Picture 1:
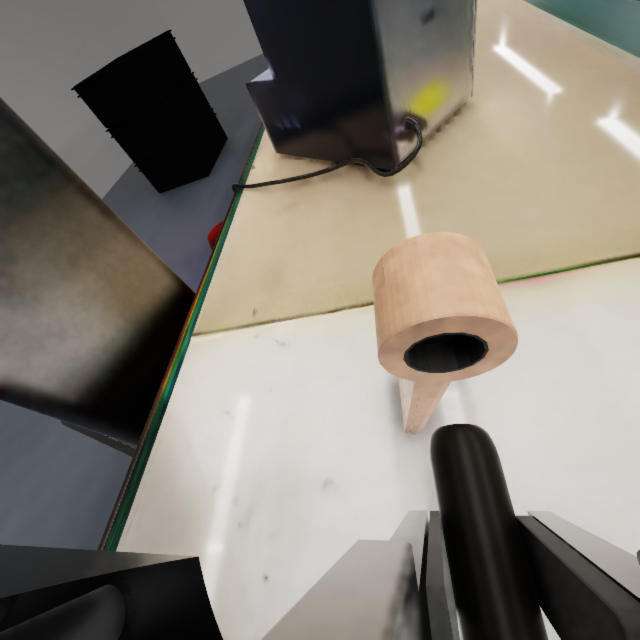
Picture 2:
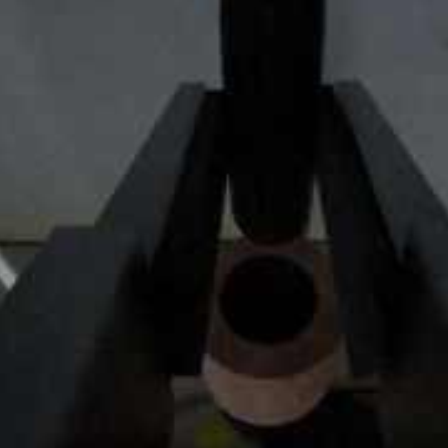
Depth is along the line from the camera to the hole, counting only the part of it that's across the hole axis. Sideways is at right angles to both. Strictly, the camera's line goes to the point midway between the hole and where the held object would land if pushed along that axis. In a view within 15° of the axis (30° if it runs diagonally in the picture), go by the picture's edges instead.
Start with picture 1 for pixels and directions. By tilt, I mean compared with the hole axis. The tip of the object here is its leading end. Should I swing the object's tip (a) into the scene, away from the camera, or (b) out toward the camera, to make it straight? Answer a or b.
b
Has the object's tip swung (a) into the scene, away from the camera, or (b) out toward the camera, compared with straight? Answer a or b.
a
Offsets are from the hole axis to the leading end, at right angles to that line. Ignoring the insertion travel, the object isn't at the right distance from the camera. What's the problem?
It's too far from the camera.
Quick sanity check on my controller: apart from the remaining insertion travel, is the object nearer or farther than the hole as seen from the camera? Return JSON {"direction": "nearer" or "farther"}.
{"direction": "farther"}
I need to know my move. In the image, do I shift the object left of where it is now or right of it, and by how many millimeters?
Right of it, 0.9 mm
